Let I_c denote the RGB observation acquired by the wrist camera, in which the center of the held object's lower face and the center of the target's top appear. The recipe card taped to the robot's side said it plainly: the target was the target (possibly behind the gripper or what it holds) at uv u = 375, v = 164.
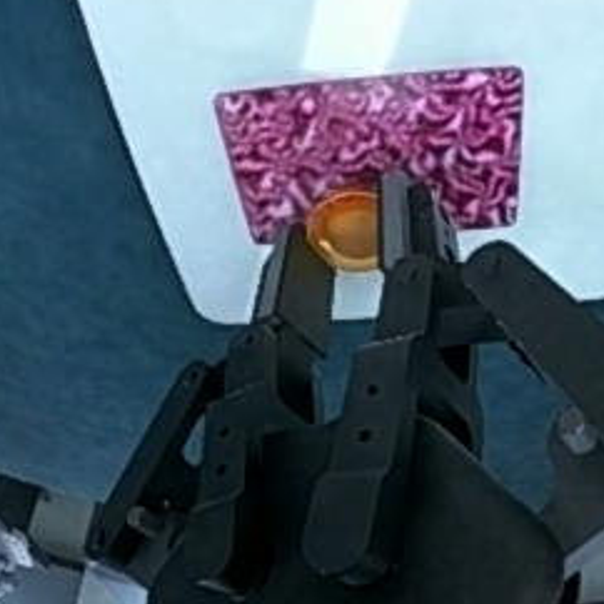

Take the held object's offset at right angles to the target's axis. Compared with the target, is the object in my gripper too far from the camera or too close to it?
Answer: It's too far from the camera.
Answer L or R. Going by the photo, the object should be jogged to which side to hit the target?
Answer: R
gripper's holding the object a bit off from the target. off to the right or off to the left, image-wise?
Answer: to the left
